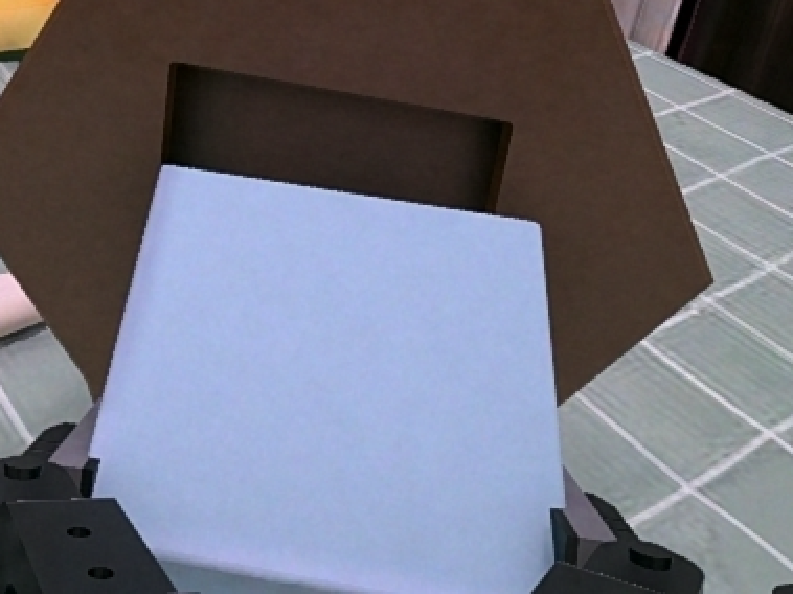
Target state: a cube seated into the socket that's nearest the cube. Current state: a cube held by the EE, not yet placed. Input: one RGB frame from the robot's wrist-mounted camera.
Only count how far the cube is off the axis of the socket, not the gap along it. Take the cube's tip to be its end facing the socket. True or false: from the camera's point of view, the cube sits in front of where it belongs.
False

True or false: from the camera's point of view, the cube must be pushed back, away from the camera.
False

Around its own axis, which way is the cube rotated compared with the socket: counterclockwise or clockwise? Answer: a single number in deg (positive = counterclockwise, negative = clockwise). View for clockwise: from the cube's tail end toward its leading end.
1

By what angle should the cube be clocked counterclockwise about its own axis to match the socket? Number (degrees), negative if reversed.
-1

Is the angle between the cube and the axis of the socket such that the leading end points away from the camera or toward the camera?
Toward

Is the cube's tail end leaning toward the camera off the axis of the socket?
No

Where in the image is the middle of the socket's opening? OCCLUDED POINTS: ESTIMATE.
[314, 231]

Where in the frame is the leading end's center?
[327, 301]

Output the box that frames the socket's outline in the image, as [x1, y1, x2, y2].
[146, 61, 519, 383]

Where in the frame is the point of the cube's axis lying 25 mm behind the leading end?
[316, 414]

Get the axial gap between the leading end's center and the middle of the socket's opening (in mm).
16.7 mm

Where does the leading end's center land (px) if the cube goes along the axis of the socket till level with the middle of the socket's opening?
[332, 250]
